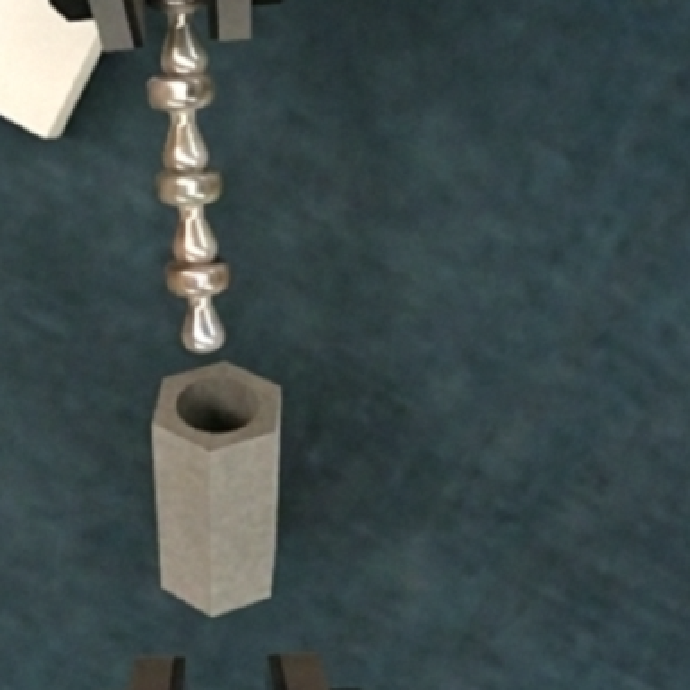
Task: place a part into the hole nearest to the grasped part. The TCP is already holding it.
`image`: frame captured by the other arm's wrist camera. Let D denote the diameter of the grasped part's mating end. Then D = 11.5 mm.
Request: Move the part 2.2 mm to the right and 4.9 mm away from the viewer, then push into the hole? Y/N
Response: No. That move goes the wrong way. Swing the part's tail end 4° to the right and 20° toward the viewer, pivoting on its leading end. Shift the part 2.2 mm to the right and 4.9 mm toward the viewer. Then guide it straight in.
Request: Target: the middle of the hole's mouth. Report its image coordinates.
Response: [217, 404]
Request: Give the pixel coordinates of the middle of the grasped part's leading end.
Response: [204, 348]
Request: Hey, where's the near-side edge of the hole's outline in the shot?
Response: [218, 433]
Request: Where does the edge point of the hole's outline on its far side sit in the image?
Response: [217, 377]
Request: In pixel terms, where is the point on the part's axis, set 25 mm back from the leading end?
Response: [192, 212]
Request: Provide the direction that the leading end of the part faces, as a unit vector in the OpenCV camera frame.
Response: [0.09, 0.93, 0.35]
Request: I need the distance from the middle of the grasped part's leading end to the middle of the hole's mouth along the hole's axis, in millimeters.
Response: 9.3
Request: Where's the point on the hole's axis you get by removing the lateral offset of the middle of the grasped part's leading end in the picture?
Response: [217, 365]
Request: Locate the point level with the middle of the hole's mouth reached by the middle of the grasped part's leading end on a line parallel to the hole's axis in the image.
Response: [205, 387]
